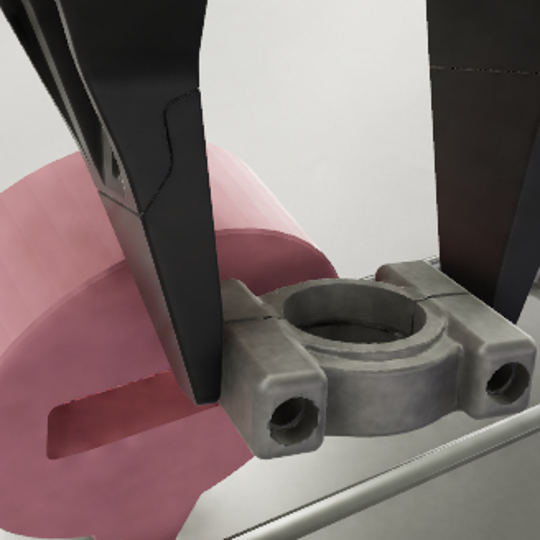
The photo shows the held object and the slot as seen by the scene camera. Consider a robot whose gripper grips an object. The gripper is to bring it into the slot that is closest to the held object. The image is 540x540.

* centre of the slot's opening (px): (167, 397)
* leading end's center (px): (304, 301)
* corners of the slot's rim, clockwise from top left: (48, 408), (281, 334), (267, 389), (45, 465)
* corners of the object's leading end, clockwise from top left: (180, 281), (422, 255), (415, 319), (179, 351)
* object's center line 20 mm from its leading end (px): (351, 348)
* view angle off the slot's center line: 57°
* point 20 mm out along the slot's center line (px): (213, 472)
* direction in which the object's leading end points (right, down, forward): [-0.36, -0.34, 0.87]
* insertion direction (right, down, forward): [-0.50, -0.62, 0.61]
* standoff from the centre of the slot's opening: 13.0 mm
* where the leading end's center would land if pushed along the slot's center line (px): (268, 256)
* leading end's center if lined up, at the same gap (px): (196, 445)

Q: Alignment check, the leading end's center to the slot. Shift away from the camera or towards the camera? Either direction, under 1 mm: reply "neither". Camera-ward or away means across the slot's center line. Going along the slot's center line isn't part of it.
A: away

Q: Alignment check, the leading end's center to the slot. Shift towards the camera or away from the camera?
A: away

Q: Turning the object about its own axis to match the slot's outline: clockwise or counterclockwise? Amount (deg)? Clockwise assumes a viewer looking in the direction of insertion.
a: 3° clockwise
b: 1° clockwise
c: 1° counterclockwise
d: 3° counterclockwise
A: d

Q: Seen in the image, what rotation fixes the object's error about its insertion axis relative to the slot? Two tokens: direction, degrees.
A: anticlockwise 3

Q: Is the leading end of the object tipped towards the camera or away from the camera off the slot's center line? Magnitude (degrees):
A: 24° away

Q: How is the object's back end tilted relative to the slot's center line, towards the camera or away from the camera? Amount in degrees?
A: 24° towards
